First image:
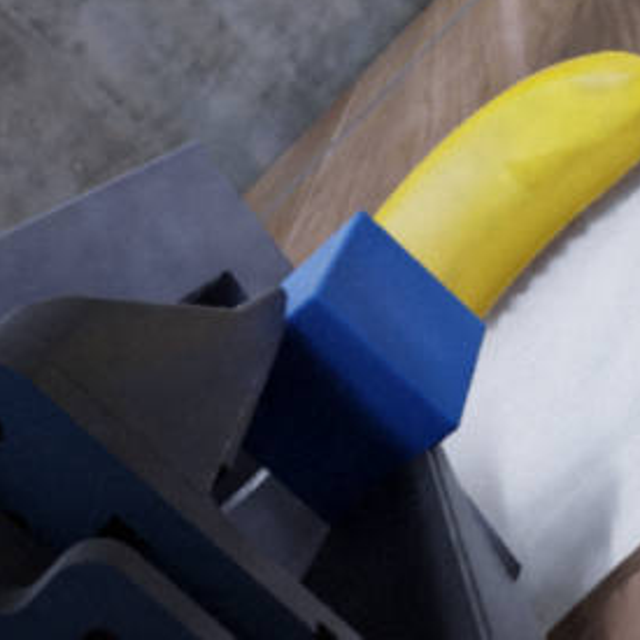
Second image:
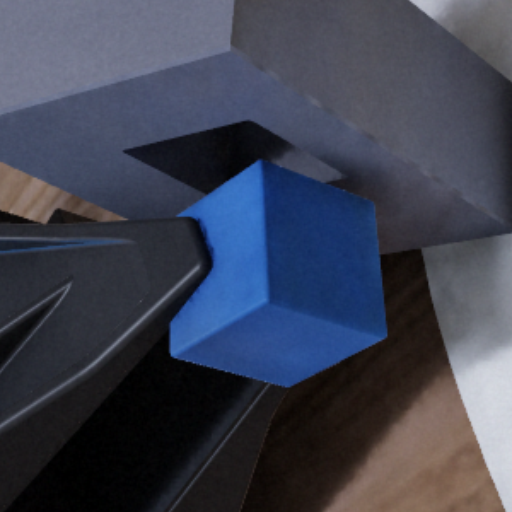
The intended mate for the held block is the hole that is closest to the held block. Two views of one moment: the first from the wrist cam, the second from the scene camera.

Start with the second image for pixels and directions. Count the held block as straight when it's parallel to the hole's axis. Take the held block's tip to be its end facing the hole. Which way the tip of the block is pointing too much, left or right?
It points too much to the left.

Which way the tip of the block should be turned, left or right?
It should be turned to the right.

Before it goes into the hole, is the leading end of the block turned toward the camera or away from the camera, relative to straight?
away

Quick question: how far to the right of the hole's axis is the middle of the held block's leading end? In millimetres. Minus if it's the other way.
6.8

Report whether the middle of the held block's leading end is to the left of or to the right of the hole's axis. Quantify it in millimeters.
right, 6.8 mm

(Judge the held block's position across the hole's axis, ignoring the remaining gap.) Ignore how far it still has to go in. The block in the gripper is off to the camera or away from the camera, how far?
Away from the camera, 6.2 mm.

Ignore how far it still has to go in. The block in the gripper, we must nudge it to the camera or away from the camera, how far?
To the camera, 6.2 mm.

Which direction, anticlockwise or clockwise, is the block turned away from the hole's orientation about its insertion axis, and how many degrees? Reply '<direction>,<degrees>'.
anticlockwise,14

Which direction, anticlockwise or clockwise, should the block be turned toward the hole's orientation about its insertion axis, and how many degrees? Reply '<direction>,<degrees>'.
clockwise,14

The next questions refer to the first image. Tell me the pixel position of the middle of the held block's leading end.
x=290, y=413

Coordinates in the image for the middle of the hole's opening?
x=226, y=383

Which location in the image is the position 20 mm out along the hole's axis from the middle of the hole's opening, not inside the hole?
x=304, y=320

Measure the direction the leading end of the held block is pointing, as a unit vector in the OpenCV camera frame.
[-0.67, 0.65, 0.37]

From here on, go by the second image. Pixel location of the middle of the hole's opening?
x=235, y=164

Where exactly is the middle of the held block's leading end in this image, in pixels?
x=271, y=210

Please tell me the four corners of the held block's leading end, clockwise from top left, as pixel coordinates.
x=168, y=219, x=260, y=156, x=375, y=200, x=281, y=257

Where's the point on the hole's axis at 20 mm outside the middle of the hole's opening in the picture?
x=225, y=276

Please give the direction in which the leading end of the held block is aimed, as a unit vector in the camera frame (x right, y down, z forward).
[-0.06, -0.83, 0.56]

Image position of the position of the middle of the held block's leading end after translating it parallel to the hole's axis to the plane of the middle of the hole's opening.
x=273, y=180

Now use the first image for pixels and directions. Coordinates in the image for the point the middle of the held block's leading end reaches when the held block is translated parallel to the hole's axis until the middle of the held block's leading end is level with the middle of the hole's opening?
x=268, y=429

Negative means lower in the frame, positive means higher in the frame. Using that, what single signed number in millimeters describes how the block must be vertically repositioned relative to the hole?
+9.1 mm

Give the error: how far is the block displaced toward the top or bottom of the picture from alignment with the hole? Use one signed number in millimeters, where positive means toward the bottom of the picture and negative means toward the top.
+9.1 mm
